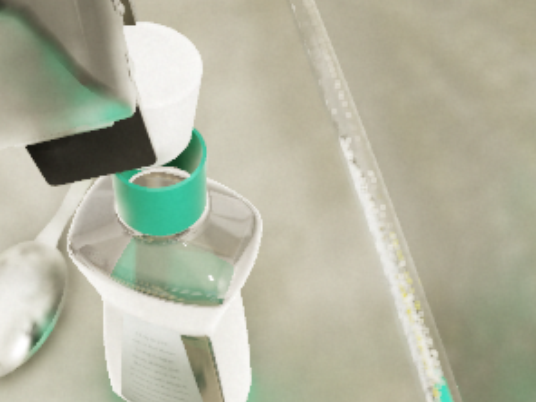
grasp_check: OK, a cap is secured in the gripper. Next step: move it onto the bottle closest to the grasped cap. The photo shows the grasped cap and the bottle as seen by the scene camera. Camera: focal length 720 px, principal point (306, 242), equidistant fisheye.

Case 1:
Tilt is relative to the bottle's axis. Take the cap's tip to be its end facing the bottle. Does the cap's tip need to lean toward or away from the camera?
It needs to lean toward the camera.

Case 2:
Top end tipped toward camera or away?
toward

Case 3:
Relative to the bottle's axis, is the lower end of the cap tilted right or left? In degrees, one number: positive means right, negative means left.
-7

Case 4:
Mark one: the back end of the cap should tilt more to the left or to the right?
left

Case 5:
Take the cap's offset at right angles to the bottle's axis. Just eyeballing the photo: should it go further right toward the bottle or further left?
It should go further right.

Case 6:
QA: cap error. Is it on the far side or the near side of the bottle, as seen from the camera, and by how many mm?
Far side, 4.9 mm

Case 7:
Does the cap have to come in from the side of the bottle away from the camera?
Yes
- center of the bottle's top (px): (157, 152)
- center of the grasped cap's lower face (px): (135, 124)
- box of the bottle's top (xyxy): [108, 116, 206, 191]
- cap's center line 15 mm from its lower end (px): (140, 72)
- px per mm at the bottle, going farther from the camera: 3.7
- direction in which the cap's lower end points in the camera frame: [-0.24, 0.53, 0.82]
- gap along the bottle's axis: 0.0037 m
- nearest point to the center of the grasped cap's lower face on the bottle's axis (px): (156, 140)
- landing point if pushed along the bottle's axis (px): (136, 136)
